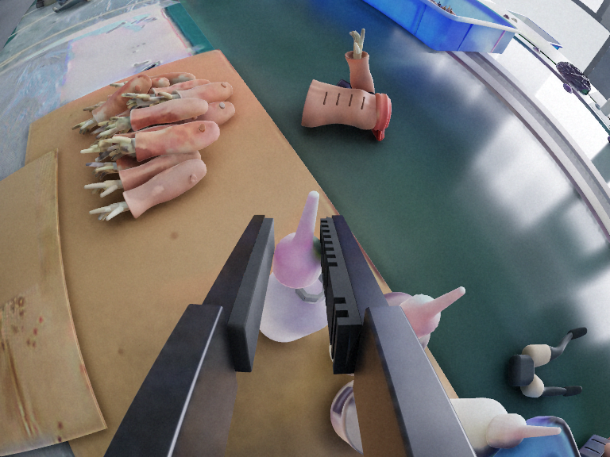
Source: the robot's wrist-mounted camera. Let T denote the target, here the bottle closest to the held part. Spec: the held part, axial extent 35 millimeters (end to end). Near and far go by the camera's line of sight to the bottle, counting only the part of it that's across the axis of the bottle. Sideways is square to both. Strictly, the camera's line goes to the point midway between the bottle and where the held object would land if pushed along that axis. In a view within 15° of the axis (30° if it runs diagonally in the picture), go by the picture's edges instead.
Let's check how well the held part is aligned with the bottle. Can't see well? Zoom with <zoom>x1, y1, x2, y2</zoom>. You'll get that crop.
<zoom>190, 160, 380, 350</zoom>
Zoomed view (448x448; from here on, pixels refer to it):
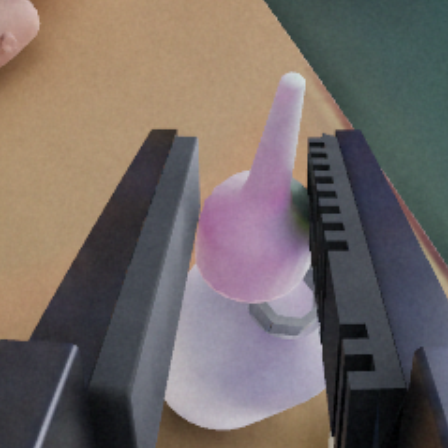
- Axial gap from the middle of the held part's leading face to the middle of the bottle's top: 8.7 mm
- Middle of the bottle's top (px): [291, 288]
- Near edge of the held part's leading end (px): [228, 301]
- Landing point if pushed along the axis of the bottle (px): [244, 275]
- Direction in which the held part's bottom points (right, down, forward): [-0.14, 0.66, 0.74]
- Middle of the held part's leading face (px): [250, 257]
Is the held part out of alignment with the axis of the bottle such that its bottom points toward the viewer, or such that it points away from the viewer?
Toward
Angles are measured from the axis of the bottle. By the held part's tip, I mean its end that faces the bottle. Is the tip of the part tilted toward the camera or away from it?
toward
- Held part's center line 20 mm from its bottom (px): [270, 167]
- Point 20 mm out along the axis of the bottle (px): [316, 243]
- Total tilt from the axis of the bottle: 14.2°
